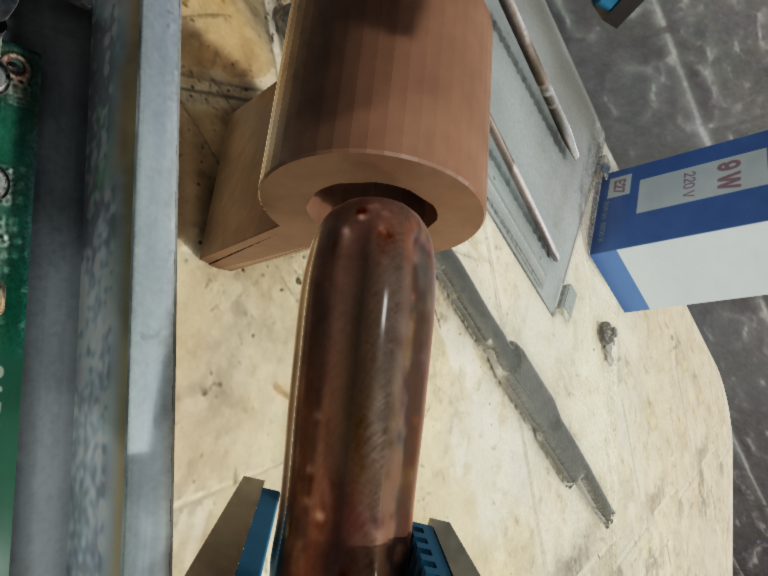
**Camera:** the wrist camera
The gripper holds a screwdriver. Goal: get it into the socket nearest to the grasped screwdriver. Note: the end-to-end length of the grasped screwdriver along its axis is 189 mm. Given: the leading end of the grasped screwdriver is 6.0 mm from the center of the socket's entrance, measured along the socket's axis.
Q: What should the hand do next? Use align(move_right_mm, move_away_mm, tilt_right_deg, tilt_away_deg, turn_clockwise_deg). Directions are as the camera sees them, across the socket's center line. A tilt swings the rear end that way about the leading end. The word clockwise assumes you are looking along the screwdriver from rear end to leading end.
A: align(-0.9, 15.5, 0, -1, 0)
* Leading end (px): (376, 206)
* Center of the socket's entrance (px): (371, 213)
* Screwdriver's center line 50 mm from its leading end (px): (349, 470)
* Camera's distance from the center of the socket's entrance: 13.9 cm
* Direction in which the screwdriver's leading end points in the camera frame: [0.09, -0.94, 0.32]
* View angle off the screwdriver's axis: 64°
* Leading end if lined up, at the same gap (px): (369, 238)
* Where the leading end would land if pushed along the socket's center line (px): (379, 179)
